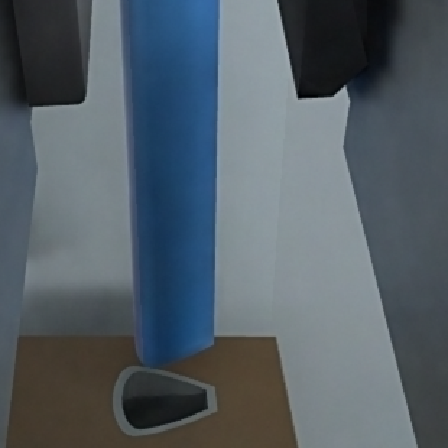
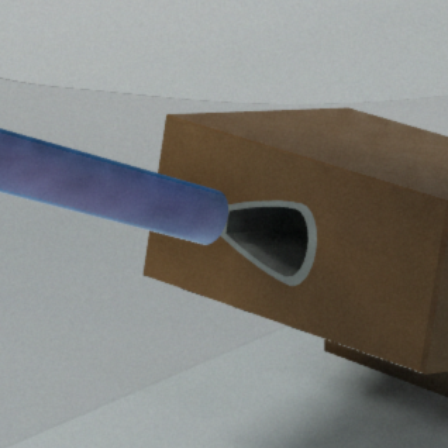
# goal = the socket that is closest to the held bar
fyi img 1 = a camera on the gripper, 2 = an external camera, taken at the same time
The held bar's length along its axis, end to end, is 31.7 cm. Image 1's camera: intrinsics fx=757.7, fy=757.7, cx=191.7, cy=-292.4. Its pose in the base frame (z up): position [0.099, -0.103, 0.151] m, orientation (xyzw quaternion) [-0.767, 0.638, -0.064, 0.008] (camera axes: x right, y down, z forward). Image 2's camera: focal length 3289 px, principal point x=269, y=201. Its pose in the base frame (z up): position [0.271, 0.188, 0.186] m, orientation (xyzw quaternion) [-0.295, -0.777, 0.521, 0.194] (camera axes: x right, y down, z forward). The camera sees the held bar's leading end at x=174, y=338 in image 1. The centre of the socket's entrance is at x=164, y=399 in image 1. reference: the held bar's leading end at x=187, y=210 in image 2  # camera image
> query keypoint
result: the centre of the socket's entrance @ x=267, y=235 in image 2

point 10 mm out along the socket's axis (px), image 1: x=170, y=350

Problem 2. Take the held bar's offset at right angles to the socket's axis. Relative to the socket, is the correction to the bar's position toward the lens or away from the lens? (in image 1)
Away from the lens

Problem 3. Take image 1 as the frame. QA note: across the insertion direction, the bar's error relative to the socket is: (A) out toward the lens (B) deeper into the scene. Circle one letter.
A
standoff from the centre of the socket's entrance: 17 mm
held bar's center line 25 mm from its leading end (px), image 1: x=172, y=240
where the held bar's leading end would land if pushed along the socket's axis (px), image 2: x=272, y=204
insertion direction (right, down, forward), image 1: [-0.10, 0.98, 0.15]
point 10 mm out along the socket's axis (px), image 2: x=219, y=238
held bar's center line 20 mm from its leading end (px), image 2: x=105, y=187

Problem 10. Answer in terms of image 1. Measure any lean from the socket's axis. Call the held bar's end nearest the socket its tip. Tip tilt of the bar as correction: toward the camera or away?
As correction, the tip should be tilted 14.1° toward the camera.

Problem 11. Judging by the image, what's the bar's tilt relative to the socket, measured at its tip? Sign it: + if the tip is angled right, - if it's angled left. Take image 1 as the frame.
4.4°

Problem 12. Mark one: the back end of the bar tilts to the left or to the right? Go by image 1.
left
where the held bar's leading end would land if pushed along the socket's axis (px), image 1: x=164, y=426

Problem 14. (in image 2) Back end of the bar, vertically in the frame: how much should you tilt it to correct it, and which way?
10.5°, down

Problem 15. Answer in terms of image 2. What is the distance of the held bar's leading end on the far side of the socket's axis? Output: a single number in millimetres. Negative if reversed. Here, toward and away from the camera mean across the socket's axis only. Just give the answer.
-2

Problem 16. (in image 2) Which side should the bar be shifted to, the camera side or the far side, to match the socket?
The far side, 2 mm.
